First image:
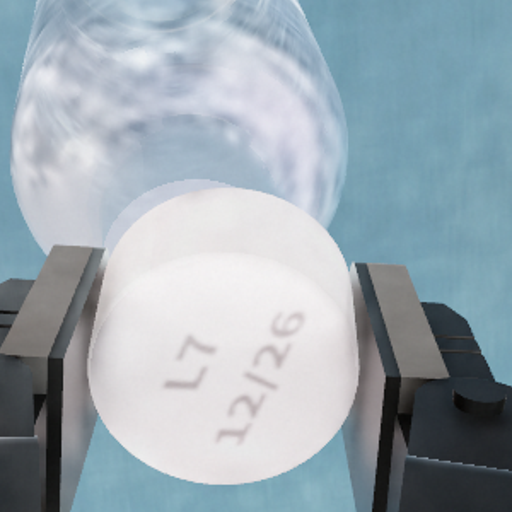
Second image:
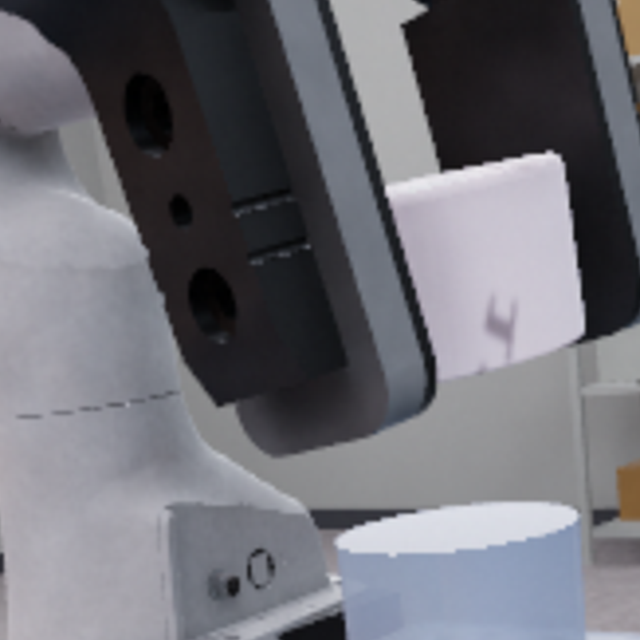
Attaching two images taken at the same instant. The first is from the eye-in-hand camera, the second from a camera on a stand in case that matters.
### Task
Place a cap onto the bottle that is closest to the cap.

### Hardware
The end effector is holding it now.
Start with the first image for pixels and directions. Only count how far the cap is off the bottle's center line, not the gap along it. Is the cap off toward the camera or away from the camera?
toward the camera
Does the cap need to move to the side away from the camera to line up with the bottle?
Yes
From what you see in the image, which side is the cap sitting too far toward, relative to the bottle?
The right
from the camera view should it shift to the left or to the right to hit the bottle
to the left
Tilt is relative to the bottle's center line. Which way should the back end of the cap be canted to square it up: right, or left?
It should be canted right.
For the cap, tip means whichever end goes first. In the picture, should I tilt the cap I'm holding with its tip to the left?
Yes
